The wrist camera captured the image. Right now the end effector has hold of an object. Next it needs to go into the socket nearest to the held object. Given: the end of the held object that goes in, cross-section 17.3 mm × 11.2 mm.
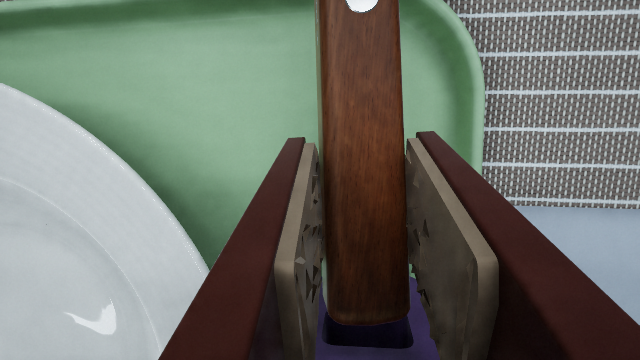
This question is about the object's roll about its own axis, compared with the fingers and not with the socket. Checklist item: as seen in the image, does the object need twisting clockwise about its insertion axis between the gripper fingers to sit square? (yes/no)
Yes
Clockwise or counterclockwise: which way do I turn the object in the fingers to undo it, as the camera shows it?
clockwise
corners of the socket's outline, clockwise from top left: [326, 307], [408, 310], [414, 349], [317, 344]
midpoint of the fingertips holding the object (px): [361, 190]
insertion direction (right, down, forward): [0.05, 0.98, 0.17]
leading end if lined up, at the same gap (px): [365, 282]
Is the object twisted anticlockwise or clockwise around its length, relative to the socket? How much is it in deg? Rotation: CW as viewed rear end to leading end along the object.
13° anticlockwise
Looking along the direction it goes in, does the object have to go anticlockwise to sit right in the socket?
No
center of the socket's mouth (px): [366, 326]
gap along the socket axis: 12.2 mm
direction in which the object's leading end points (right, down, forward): [0.05, 0.99, 0.14]
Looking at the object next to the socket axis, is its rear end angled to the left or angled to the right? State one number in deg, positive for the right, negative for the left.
0
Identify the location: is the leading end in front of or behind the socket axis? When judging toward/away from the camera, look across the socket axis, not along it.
in front
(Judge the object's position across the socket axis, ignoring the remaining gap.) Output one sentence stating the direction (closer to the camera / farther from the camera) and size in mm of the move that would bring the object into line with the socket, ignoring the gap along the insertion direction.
Move it 15.7 mm farther from the camera.
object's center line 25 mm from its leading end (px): [362, 201]
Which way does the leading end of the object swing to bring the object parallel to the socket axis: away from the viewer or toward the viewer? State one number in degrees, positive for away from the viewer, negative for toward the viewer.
+2
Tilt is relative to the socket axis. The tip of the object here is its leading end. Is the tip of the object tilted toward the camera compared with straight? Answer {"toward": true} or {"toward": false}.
{"toward": true}
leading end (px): [366, 316]
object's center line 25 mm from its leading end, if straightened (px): [363, 202]
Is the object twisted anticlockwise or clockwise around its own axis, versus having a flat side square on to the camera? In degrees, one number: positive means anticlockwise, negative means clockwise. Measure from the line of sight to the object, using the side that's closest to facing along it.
+10
